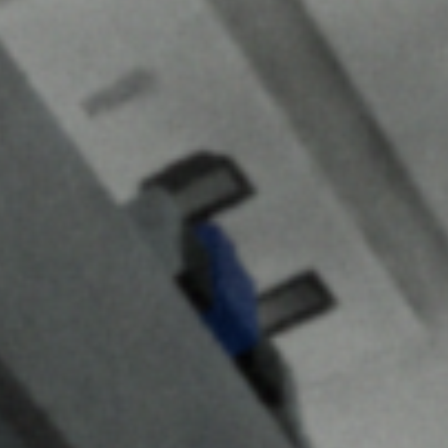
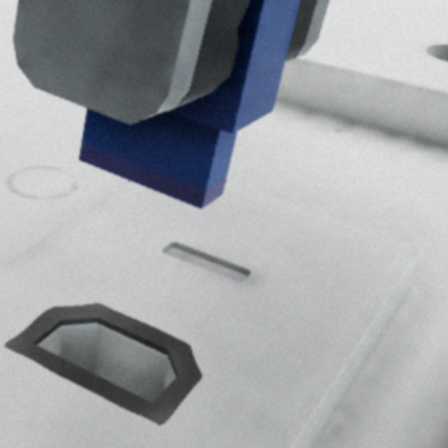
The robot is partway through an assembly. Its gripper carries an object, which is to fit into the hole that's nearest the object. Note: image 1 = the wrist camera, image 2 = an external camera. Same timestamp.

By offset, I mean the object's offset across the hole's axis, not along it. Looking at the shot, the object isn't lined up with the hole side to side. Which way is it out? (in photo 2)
Right

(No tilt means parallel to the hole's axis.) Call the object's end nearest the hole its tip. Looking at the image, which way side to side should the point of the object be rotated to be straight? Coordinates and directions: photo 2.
Right

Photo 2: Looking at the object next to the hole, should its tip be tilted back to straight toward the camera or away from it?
Its tip should be tilted back away from the camera.

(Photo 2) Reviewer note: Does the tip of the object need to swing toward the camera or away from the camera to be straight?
The tip needs to swing 4° away from the camera.

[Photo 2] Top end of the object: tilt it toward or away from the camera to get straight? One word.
toward

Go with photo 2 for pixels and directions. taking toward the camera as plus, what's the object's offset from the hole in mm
-2.4 mm
